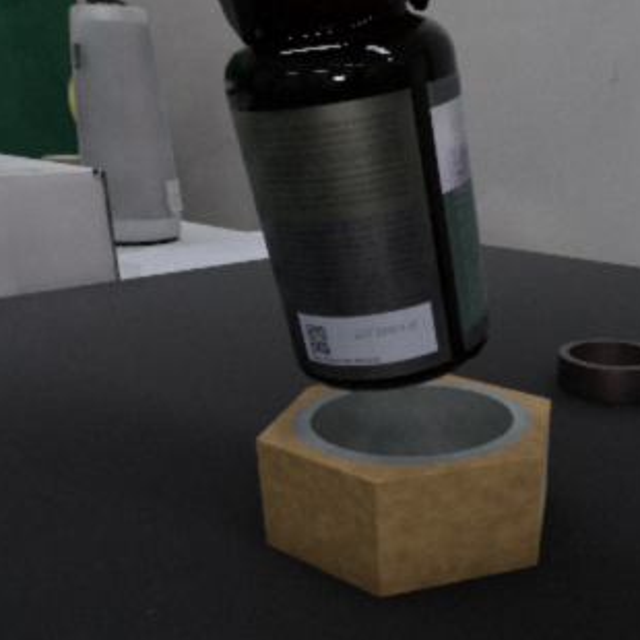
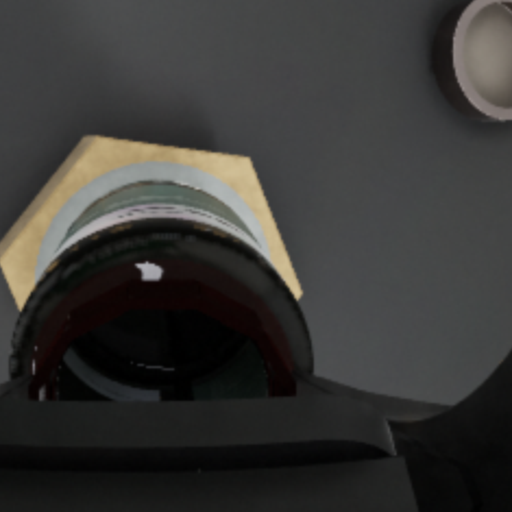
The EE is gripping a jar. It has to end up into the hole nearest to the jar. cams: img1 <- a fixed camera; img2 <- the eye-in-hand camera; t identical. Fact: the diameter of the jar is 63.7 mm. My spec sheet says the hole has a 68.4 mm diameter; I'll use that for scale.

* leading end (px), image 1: x=395, y=352
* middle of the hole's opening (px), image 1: x=412, y=416
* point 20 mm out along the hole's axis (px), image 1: x=411, y=359
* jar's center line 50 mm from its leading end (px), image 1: x=366, y=198
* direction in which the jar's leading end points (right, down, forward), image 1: [0.14, 0.83, 0.54]
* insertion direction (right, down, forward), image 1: [0.00, 0.91, 0.42]
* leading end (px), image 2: x=158, y=281
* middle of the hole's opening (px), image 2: x=156, y=280
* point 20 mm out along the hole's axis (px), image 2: x=169, y=291
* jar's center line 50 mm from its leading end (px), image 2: x=160, y=327
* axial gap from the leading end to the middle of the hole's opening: 22 mm
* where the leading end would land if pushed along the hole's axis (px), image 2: x=145, y=270
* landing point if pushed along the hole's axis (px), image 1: x=397, y=415

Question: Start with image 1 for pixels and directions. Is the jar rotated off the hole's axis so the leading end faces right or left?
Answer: right

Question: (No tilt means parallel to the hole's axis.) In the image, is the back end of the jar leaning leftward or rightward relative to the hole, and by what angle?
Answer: Leftward, 9°

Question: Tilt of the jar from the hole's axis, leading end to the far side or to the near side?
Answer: far side

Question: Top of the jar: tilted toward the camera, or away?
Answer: Toward

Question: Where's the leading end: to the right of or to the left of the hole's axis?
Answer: left

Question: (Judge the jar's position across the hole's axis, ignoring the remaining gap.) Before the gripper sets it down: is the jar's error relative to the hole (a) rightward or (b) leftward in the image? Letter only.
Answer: b
